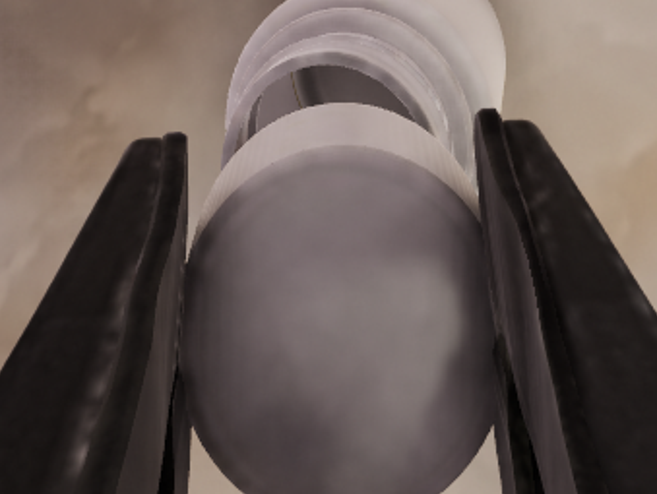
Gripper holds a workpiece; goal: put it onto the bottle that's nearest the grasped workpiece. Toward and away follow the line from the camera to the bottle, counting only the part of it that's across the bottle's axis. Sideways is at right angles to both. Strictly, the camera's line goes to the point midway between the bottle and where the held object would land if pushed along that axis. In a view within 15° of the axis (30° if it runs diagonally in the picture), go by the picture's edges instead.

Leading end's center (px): (342, 265)
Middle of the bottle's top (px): (329, 175)
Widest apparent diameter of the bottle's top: 254 px
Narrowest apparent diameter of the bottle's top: 221 px
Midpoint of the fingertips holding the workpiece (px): (338, 186)
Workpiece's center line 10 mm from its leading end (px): (343, 317)
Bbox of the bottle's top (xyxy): [219, 52, 441, 303]
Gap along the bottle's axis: 0.010 m
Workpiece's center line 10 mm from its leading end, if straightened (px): (320, 315)
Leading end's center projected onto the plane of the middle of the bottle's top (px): (360, 222)

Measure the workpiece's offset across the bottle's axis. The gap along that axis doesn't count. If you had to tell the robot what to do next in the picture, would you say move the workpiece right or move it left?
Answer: I'd say move it left.

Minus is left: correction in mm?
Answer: -5 mm

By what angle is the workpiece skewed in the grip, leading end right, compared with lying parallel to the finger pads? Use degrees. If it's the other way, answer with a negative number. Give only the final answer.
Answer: 0

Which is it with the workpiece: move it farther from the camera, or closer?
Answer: Move it closer to the camera, 2 mm.

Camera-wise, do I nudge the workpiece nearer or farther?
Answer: nearer

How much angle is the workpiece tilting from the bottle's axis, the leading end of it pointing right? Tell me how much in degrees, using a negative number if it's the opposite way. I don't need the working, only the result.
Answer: -10

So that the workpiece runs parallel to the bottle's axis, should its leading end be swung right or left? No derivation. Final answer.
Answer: Right
